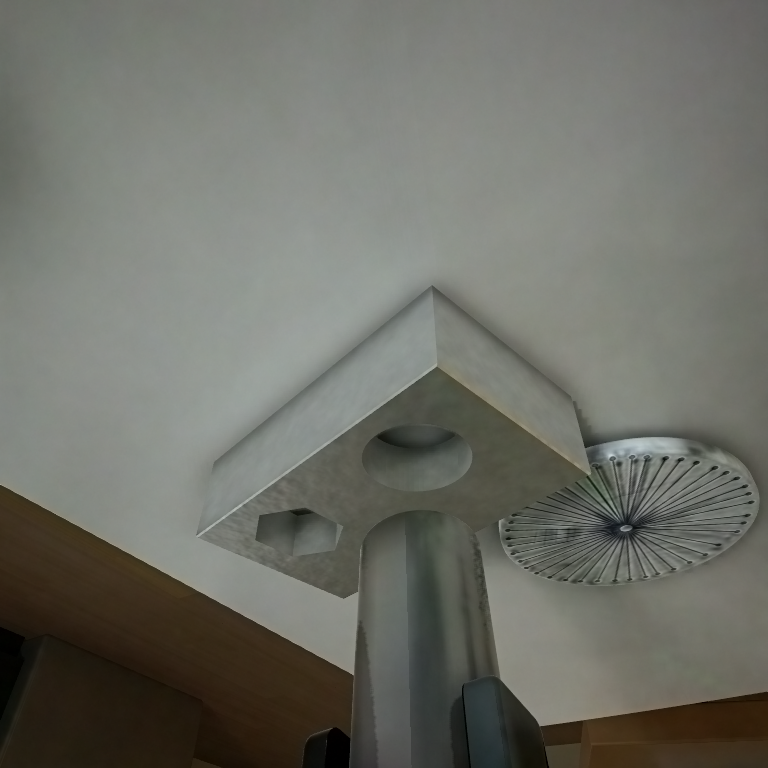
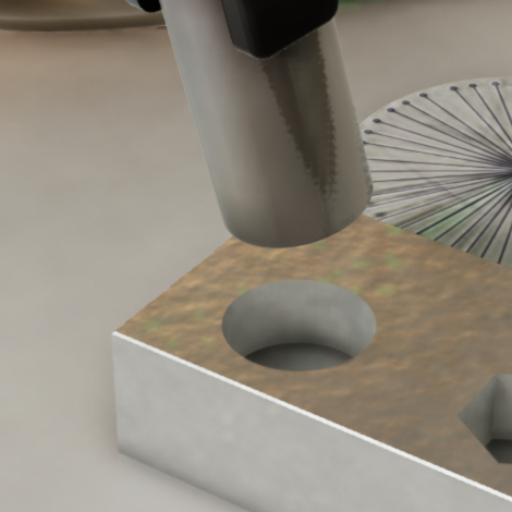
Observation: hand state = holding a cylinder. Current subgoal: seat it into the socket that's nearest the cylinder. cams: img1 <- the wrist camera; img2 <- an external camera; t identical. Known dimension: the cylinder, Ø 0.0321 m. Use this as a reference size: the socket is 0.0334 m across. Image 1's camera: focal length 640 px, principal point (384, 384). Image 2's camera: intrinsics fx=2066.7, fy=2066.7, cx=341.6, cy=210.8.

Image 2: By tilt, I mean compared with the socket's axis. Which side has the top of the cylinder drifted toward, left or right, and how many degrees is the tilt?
Left, 12°

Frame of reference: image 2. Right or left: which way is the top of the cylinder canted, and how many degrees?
Left, 12 degrees

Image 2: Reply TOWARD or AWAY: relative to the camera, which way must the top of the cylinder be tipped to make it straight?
AWAY

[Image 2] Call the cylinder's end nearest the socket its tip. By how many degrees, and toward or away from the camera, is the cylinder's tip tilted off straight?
2 degrees, away from the camera.
